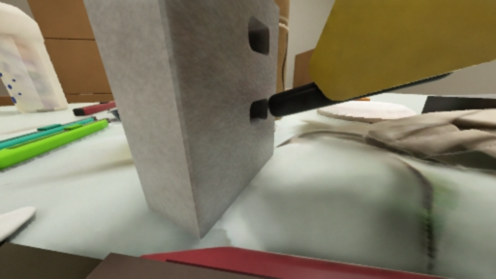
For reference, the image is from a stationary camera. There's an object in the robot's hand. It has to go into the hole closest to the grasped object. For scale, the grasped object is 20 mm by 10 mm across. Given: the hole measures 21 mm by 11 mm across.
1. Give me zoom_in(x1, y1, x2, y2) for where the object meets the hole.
zoom_in(230, 50, 340, 160)
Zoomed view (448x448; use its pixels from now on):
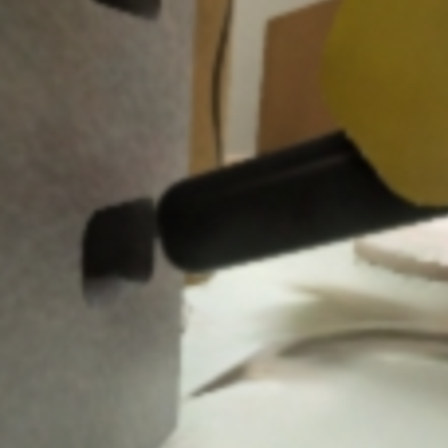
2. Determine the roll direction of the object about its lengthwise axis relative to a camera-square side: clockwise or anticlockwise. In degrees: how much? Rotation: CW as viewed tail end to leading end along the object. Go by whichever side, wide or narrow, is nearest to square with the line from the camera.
anticlockwise, 4°
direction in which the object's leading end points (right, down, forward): [-0.86, 0.16, 0.48]
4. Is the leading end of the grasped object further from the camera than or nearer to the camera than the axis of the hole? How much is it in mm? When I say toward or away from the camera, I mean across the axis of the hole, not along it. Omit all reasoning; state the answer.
further, 2.2 mm
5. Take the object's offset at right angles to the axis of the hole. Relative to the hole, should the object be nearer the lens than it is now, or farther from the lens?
Nearer
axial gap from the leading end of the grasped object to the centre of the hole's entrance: 5.4 mm
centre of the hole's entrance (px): (122, 251)
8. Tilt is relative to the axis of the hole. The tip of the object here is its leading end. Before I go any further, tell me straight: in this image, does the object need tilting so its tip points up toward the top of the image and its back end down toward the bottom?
Yes
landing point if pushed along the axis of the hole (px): (132, 226)
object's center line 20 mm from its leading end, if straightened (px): (365, 239)
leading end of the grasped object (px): (175, 228)
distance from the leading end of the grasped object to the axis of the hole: 3.7 mm
